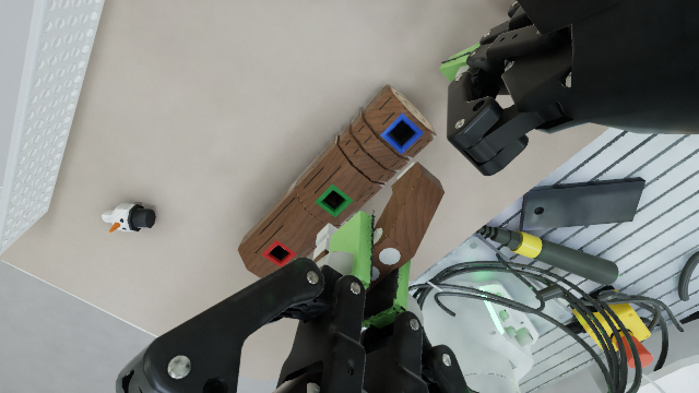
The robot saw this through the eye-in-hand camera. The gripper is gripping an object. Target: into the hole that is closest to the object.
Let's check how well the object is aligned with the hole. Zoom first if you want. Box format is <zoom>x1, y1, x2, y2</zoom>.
<zoom>280, 150, 400, 270</zoom>
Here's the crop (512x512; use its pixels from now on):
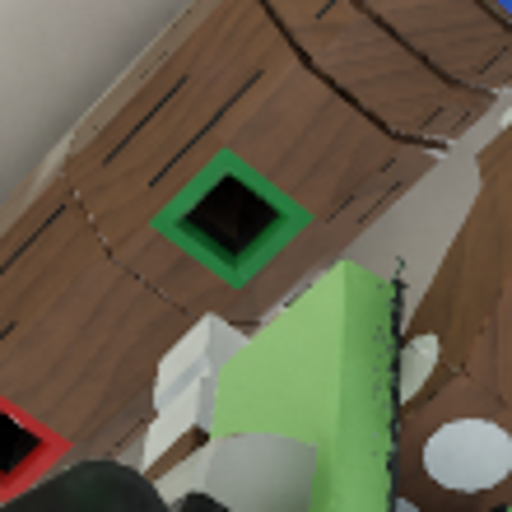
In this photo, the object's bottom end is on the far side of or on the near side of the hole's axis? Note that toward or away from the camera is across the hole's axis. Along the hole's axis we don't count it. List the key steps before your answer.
Leading end at (216, 346), hole at (231, 220)
Gap along the axis ≈ 41.1 mm
Pushed straight in, it lands at (233, 210)
Its miss has a component of 10.1 px to the near side
Scale that way ≈ 4.86 px/mm
Offset = 10.1 / 4.86 = 2.1 mm
Answer: near side
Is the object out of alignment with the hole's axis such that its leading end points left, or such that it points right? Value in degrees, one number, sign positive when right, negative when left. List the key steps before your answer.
Leading end at (216, 346)
20 mm back along its center line: (206, 427)
If it were straight, that would be at (206, 428)
The difference has a component of 0.1 px right
At about 7.08 px/mm, that's 0.1 / 7.08 = 0.0 mm
Its back end leans asin(0.0 / 20) = 0° that way
Answer: 0
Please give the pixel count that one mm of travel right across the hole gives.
5.7
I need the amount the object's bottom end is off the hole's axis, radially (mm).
2.1
